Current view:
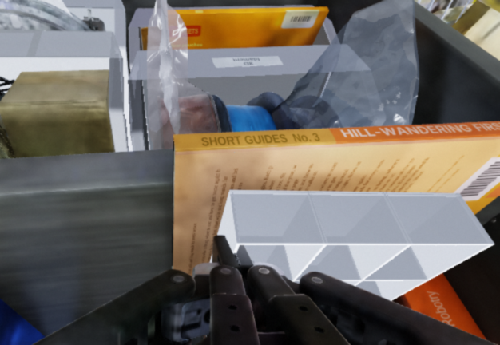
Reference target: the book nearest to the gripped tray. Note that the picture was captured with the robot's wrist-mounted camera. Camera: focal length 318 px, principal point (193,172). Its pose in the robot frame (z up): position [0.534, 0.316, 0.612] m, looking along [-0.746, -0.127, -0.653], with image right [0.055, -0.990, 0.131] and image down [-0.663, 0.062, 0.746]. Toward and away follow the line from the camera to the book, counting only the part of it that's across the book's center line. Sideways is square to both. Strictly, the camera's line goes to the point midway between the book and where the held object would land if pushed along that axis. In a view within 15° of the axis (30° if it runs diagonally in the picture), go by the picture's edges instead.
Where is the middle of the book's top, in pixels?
(338,221)

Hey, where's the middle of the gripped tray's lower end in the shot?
(313,234)

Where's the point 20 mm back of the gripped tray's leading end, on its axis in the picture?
(323,266)

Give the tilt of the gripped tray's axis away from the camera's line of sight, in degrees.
65°

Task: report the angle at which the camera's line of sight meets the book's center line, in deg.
64°

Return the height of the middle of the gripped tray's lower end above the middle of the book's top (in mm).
10 mm

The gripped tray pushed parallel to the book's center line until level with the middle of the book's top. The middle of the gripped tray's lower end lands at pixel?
(307,220)

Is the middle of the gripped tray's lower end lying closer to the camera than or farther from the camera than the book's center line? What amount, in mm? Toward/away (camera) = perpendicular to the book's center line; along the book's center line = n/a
closer, 16 mm

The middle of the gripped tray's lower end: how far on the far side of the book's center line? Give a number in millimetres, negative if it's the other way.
-16

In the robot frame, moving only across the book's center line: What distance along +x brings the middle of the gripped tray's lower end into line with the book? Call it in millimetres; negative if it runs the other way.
-4

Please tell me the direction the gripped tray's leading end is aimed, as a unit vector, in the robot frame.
[0.06, -0.10, -0.99]

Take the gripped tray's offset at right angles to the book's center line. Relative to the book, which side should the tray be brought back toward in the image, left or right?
Right

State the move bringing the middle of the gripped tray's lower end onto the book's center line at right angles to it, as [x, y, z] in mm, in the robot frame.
[-4.5, -22.5, 0.0]

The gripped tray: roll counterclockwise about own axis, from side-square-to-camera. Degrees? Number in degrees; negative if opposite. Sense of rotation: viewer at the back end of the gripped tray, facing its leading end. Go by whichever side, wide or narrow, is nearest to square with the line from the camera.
-27

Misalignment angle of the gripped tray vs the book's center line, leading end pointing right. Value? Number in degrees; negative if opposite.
6

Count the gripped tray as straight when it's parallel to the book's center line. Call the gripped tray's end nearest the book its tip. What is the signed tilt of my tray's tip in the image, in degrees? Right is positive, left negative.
6°

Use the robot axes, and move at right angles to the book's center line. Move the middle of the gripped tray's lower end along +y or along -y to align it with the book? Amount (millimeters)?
-y, 22 mm

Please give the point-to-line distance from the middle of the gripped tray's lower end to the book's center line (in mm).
23 mm
